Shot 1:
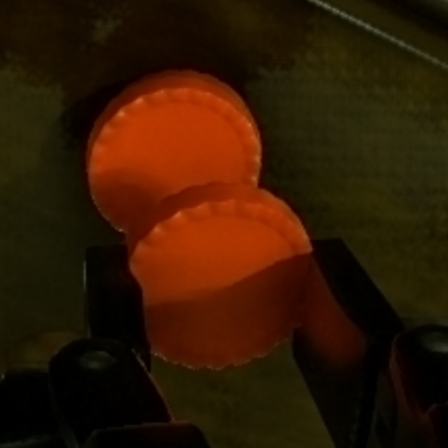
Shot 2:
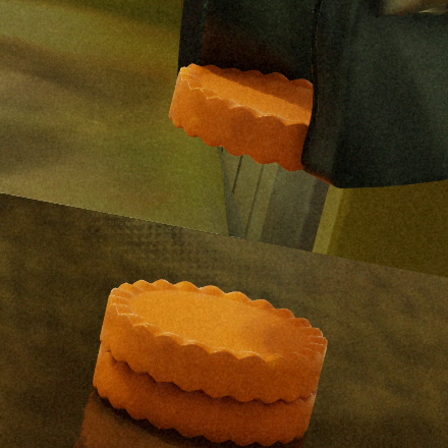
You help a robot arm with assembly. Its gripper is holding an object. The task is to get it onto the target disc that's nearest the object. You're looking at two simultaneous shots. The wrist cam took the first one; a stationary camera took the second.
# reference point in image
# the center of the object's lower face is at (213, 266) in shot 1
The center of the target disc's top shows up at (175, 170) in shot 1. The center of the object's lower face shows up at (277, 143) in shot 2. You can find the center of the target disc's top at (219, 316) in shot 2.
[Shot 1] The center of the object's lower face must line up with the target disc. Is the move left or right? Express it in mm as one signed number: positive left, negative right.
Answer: 1.6
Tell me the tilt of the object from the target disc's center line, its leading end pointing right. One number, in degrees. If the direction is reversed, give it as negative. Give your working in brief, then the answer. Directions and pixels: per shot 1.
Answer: Leading end at (213, 266)
10 mm back along its center line: (223, 300)
If it were straight, that would be at (223, 300)
The difference has a component of 1.0 px left
At about 6.46 px/mm, that's 1.0 / 6.46 = 0.2 mm
Its rear end leans asin(0.2 / 10) = 1° that way, so its leading end points right
Answer: 1
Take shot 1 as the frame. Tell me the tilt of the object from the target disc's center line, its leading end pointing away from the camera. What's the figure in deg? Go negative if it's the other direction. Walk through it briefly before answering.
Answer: If it were straight, the object would be seen about 33° from end-on
It's seen about 33° from end-on
Its rear end leans 33 - 33 = 0°
Answer: 0
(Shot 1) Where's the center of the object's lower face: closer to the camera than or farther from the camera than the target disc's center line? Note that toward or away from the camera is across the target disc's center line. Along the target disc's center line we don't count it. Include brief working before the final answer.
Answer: Shot 1: leading end at (213, 266), target disc at (175, 170)
Shot 2: leading end at (277, 143), target disc at (219, 316)
Let g be the gap along the axis, d the offset away from shot 1's camera, and s the offset to the right in shot 1
s ≈ 1.6 mm
In shot 1 it looks 16.9 mm out along the axis: 0.45 g + 0.89 d - 0.01 s = 16.9
In shot 2 it looks 25.8 mm out along the axis: 0.96 g + 0.22 d + 0.17 s = 25.8
Solving: g = 25.2 mm, d = 6.3 mm
Answer: farther
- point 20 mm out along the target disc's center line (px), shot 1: (191, 223)
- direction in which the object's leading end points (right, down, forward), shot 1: [0.00, -0.35, 0.94]
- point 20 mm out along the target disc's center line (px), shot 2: (250, 183)
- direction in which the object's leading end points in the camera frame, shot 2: [-0.24, 0.93, 0.28]
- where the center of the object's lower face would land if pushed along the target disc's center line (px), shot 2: (238, 309)
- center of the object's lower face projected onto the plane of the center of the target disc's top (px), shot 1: (192, 196)
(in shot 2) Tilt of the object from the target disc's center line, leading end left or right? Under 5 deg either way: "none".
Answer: none
